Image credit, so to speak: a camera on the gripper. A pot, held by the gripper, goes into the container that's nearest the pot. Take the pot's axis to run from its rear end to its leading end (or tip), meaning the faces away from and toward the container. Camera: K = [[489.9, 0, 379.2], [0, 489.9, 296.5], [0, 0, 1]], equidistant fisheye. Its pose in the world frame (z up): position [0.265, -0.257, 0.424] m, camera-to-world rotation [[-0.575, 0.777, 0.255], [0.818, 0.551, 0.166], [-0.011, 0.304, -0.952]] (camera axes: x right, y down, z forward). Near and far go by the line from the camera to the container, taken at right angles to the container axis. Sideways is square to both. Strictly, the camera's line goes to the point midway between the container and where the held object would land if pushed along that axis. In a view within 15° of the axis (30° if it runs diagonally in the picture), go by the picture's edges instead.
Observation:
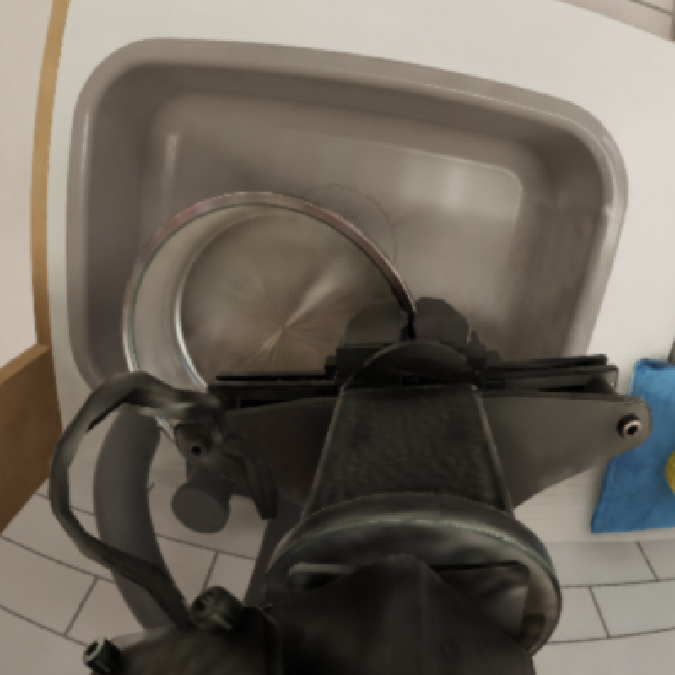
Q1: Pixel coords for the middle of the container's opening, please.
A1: (319, 279)
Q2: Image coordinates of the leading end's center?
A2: (283, 327)
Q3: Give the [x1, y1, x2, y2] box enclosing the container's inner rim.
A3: [86, 57, 626, 473]
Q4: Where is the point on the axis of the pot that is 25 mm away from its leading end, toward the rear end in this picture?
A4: (262, 353)
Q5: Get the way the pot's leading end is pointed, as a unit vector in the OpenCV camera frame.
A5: [0.08, -0.26, 0.96]
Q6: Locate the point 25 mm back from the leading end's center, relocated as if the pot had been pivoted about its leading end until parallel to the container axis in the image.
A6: (268, 357)
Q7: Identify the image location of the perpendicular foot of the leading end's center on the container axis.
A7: (307, 305)
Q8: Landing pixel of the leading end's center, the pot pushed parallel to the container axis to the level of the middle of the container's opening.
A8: (299, 298)
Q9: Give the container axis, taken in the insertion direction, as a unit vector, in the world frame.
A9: [0.00, 0.00, -1.00]
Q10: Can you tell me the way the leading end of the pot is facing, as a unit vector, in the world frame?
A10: [0.00, 0.08, -1.00]
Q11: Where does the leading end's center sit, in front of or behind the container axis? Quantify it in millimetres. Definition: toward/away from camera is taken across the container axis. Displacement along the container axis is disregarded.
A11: Behind, 11.5 mm
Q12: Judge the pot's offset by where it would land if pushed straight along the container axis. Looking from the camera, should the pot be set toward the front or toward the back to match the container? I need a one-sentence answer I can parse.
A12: It should be set toward the front.
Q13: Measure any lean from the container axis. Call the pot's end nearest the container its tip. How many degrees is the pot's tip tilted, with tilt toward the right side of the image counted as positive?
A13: 5°
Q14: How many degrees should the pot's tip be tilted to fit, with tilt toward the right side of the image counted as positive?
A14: -5°
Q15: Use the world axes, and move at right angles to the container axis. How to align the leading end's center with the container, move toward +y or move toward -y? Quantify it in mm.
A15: +y, 2.3 mm
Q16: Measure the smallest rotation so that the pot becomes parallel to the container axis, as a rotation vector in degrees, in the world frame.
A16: [-5, 0, 0]
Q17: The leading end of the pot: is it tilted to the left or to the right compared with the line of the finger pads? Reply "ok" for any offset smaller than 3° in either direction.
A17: ok
